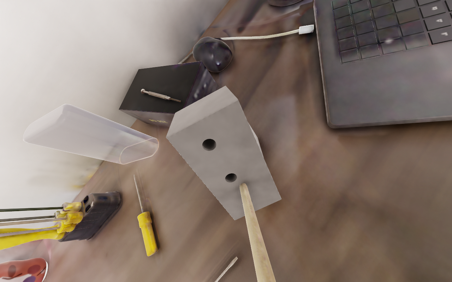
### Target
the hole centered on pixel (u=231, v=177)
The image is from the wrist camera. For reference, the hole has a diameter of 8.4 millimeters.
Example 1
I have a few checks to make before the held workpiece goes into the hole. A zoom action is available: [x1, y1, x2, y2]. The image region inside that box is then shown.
[190, 140, 290, 240]
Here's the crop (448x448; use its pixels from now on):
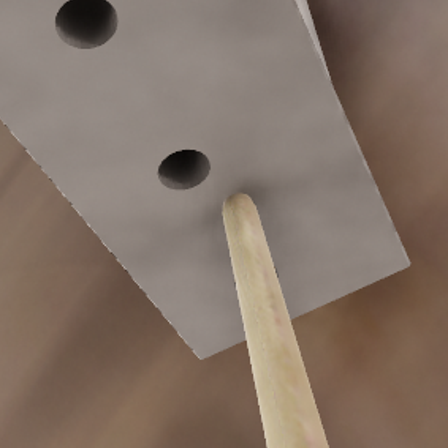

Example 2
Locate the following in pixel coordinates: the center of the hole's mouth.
x=184, y=170

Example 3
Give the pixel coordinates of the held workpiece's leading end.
x=236, y=200

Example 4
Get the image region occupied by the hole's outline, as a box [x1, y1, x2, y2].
[157, 149, 210, 189]

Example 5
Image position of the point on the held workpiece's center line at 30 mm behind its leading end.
x=280, y=378

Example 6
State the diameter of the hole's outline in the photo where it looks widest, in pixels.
54 px

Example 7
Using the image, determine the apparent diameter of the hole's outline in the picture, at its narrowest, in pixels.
39 px

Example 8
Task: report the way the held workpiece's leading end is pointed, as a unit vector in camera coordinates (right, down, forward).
[-0.09, -0.50, 0.86]

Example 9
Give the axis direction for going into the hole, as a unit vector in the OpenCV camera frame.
[-0.16, -0.49, 0.86]

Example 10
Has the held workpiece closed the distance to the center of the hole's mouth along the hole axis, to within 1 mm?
yes

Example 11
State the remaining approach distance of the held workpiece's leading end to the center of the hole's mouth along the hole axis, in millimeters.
0.5 mm

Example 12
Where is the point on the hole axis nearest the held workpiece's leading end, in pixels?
x=184, y=172

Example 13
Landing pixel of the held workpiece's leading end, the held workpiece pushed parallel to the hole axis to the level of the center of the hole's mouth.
x=235, y=197

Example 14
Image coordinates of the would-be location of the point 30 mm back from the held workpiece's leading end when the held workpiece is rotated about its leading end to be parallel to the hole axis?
x=297, y=375

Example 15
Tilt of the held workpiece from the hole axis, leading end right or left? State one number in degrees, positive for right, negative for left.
4

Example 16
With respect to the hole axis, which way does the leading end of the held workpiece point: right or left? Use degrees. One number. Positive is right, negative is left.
4

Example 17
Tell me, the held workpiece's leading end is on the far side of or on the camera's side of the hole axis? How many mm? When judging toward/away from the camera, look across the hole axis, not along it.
far side, 9.3 mm

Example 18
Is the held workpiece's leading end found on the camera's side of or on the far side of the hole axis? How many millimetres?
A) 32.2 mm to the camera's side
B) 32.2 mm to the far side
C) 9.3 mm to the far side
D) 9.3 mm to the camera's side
C
